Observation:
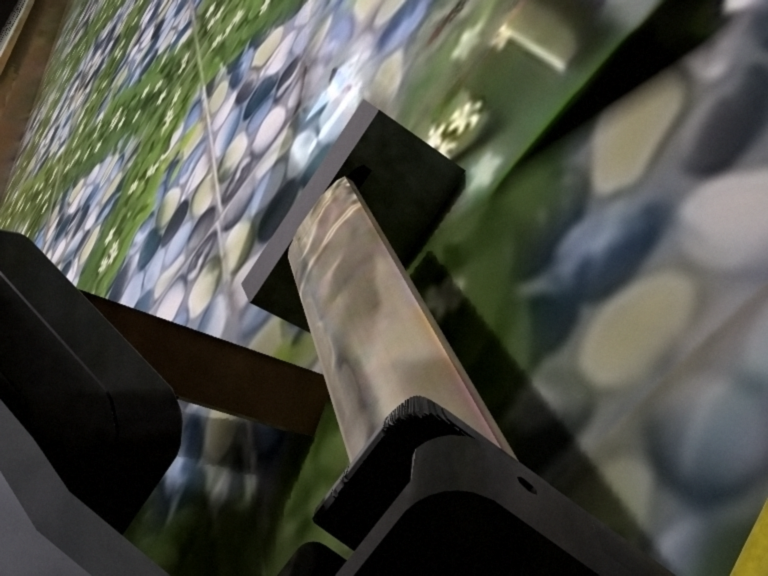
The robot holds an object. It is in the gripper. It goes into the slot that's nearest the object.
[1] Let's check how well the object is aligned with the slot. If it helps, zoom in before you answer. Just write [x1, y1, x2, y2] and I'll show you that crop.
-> [250, 100, 540, 390]
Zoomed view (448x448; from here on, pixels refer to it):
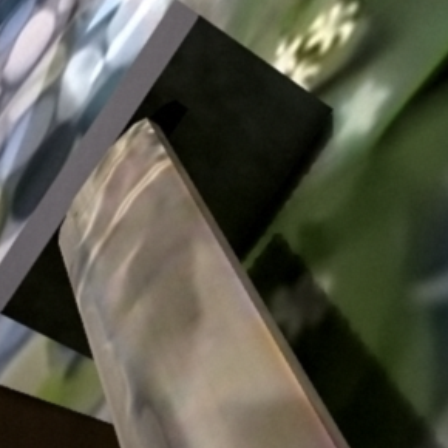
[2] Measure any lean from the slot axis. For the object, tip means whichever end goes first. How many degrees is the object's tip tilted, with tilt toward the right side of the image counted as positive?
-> 7°
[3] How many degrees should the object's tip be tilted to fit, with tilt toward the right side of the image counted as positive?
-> -7°
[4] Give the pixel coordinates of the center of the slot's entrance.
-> x=131, y=166
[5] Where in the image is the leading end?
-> x=102, y=181
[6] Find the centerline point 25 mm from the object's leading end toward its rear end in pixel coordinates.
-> x=115, y=211
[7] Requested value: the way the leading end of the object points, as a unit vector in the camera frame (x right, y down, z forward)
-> [-0.21, -0.41, 0.89]
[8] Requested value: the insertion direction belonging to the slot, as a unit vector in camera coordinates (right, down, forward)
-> [-0.33, -0.41, 0.85]
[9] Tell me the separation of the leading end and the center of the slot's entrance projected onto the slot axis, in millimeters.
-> 4.1 mm
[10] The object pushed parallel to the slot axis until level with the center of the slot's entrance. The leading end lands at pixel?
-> x=99, y=176
